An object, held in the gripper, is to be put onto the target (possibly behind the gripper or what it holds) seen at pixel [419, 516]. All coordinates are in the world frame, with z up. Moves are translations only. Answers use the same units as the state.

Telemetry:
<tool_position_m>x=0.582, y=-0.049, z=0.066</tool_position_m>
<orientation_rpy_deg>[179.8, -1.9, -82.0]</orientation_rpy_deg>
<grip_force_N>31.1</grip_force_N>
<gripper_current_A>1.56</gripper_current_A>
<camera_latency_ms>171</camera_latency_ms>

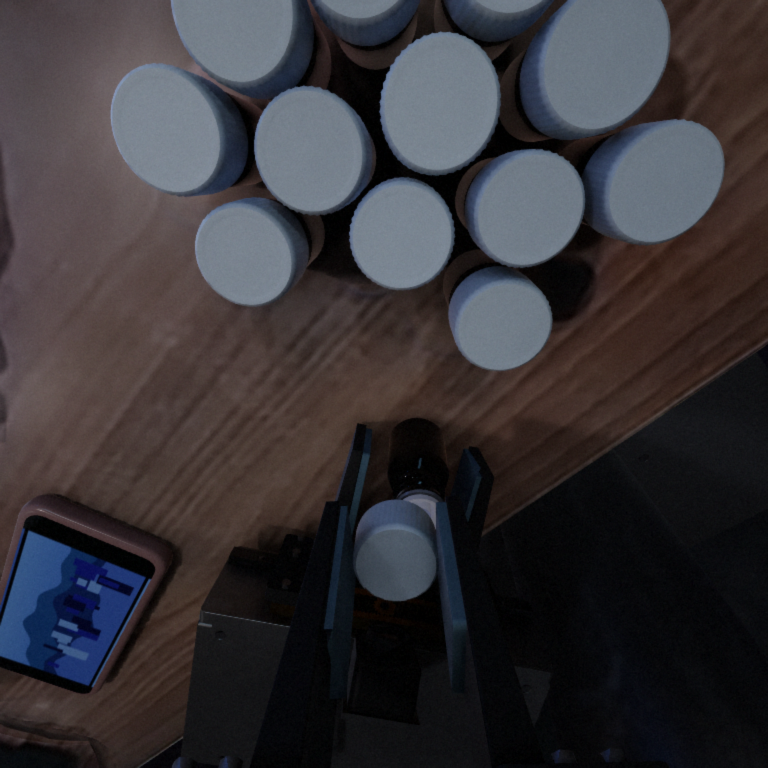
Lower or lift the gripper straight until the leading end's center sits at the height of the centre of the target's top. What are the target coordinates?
x=0.582, y=-0.049, z=0.057
